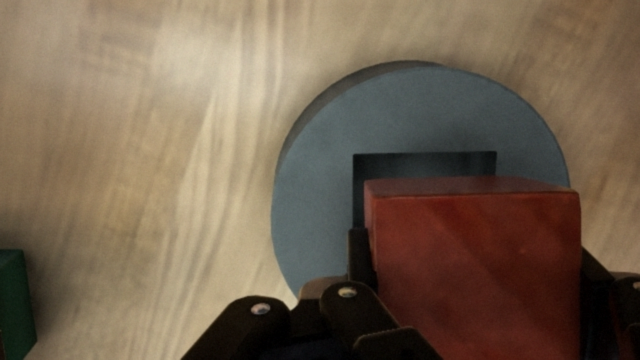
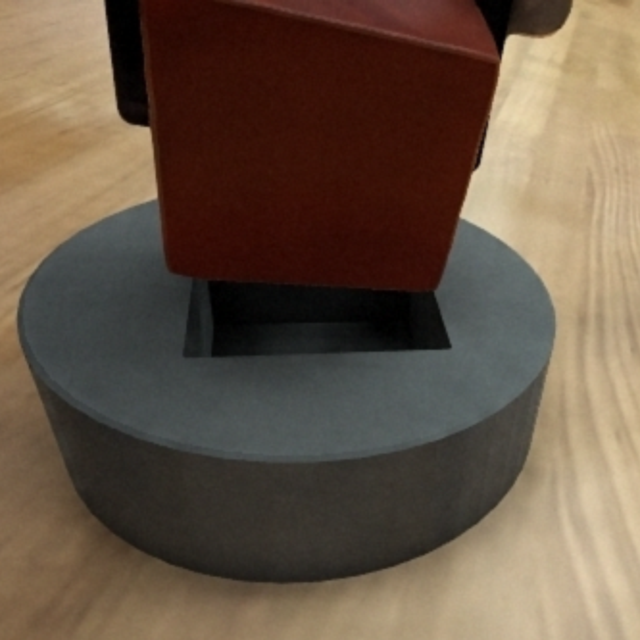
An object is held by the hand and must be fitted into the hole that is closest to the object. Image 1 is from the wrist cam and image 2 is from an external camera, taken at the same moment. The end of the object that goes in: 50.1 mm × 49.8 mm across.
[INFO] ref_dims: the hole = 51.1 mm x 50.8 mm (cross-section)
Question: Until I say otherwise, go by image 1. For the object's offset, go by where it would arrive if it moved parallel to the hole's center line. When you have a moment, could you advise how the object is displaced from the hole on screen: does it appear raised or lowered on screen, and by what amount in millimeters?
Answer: Lowered, 4.5 mm
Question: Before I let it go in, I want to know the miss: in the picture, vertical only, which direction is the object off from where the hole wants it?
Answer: Down
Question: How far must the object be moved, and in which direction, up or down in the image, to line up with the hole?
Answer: 4.5 mm up
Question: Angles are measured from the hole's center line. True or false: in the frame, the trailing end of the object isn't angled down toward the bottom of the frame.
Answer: True
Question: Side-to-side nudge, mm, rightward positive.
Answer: -2.2 mm
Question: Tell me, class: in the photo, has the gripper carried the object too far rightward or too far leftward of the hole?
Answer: It has carried it too far rightward.
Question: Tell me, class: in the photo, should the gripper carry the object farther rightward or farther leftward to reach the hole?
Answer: It should carry it farther leftward.
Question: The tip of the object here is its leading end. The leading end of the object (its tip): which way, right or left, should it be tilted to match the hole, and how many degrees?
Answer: Left, 6°
